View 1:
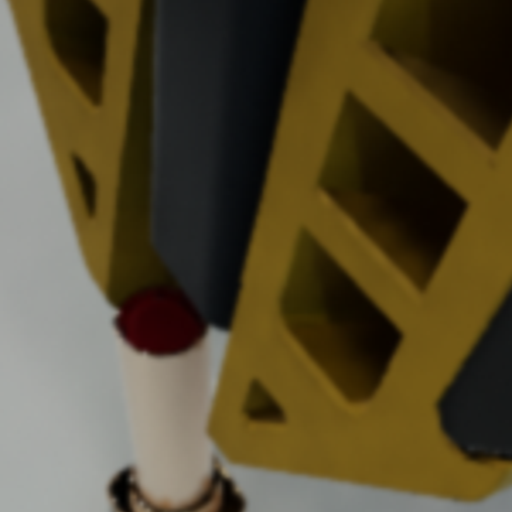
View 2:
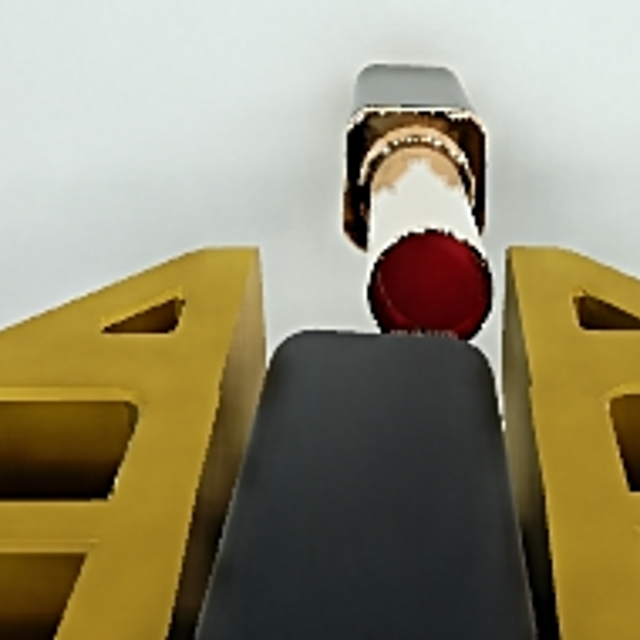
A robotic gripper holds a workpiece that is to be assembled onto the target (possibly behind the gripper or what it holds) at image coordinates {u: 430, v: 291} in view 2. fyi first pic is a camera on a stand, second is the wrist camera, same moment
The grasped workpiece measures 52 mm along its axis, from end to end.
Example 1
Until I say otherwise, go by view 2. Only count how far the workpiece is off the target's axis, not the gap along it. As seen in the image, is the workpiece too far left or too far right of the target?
Too far left

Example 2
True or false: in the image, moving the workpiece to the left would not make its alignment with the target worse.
False

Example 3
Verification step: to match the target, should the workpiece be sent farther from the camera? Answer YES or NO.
NO

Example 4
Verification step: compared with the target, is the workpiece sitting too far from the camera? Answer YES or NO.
YES

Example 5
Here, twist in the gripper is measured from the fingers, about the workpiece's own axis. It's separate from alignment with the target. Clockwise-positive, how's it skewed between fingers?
+3°

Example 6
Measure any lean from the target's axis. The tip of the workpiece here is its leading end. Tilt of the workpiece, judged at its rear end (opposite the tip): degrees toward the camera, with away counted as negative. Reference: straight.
-4°
